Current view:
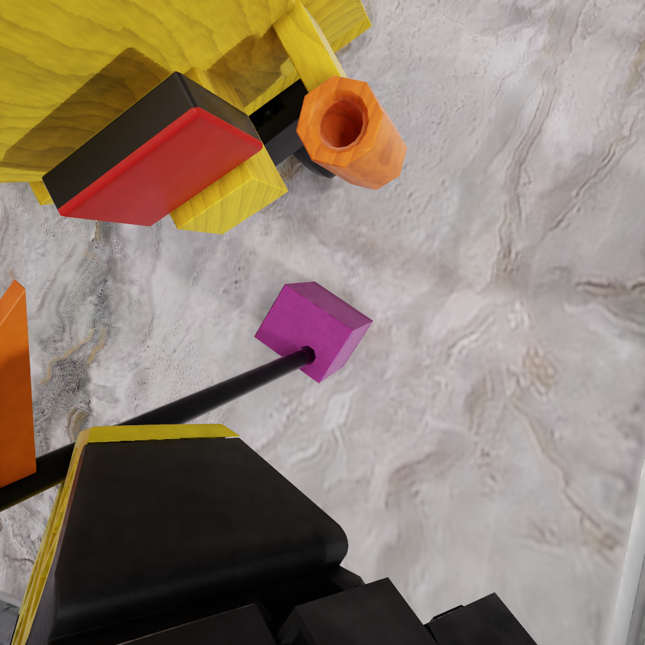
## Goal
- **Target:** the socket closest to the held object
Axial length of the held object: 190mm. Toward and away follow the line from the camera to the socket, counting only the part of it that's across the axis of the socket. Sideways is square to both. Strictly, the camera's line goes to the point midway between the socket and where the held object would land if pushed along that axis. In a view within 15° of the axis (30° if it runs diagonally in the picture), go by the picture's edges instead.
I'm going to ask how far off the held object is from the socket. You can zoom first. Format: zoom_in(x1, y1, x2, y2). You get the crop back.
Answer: zoom_in(250, 300, 350, 400)
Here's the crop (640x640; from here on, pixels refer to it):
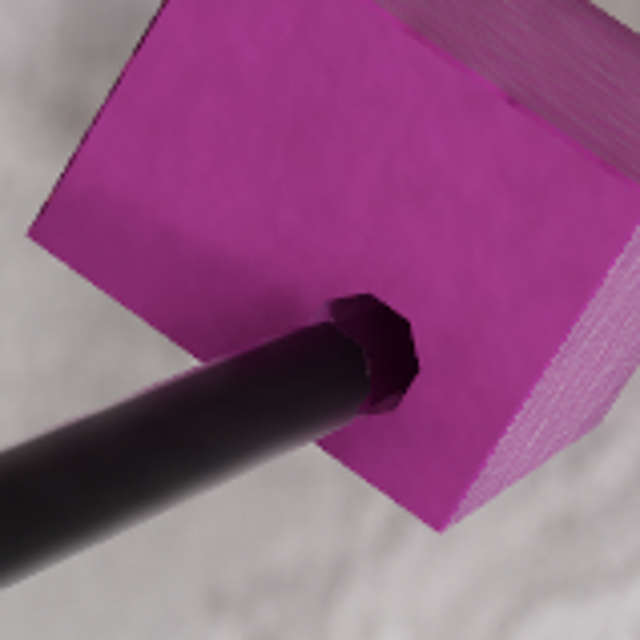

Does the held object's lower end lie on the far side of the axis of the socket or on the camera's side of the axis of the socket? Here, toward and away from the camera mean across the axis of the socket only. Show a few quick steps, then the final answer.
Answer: Leading end at [332, 370], socket at [358, 356]
Gap along the axis ≈ 1.8 mm
Pushed straight in, it lands at [339, 366]
Its miss has a component of 21.8 px away from the camera
Scale that way ≈ 12.09 px/mm
Offset = 21.8 / 12.09 = 1.8 mm
Answer: Far side

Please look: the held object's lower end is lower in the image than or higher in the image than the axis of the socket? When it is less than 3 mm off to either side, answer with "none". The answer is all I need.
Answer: none

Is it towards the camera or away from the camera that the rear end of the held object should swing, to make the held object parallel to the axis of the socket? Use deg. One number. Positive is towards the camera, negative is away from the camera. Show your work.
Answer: Leading end at [332, 370]
30 mm back along its center line: [137, 456]
If it were straight, that would be at [186, 441]
The difference has a component of 52.5 px away from the camera
At about 13.33 px/mm, that's 52.5 / 13.33 = 3.9 mm
Its rear end leans asin(3.9 / 30) = 7° that way, so its leading end points towards the camera
Answer: 7
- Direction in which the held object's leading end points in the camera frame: [0.41, -0.14, 0.90]
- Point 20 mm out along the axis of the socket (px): [268, 400]
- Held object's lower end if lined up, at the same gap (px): [351, 359]
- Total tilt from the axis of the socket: 8 degrees
